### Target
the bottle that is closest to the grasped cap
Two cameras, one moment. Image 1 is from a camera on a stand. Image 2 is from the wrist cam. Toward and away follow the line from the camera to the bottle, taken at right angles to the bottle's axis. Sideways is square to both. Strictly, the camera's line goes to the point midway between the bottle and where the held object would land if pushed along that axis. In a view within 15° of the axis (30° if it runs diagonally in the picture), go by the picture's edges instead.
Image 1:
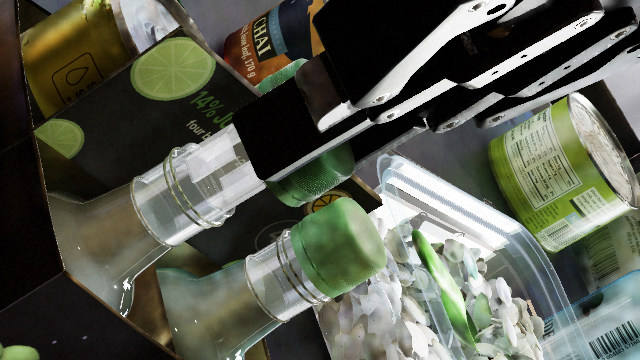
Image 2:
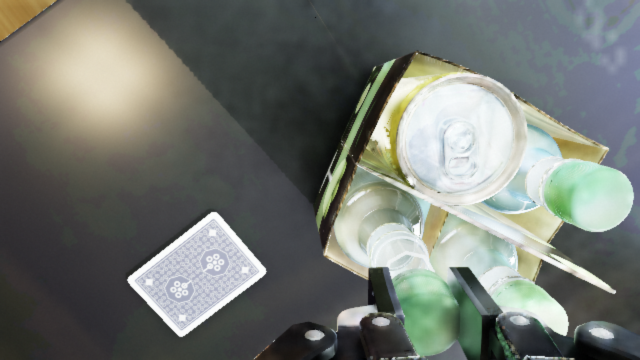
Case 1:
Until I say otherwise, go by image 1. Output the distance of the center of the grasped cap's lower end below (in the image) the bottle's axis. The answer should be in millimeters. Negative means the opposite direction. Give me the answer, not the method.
7
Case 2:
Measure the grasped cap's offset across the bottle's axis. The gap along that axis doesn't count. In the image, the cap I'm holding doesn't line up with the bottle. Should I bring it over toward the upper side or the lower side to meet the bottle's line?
upper
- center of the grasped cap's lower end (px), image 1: (276, 168)
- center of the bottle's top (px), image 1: (248, 155)
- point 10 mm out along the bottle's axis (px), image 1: (277, 138)
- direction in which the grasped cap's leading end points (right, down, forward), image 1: [-0.79, 0.46, 0.40]
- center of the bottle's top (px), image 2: (408, 275)
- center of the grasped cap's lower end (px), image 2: (416, 298)
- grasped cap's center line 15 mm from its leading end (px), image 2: (424, 319)
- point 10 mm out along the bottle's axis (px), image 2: (415, 287)
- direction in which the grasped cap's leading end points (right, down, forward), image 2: [0.03, -0.23, 0.97]
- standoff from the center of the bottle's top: 5 mm
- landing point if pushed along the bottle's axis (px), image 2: (413, 292)
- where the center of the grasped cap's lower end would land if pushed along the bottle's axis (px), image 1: (261, 177)
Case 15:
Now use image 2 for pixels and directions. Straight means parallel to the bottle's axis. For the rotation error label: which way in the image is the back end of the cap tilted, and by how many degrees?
Left, 4°
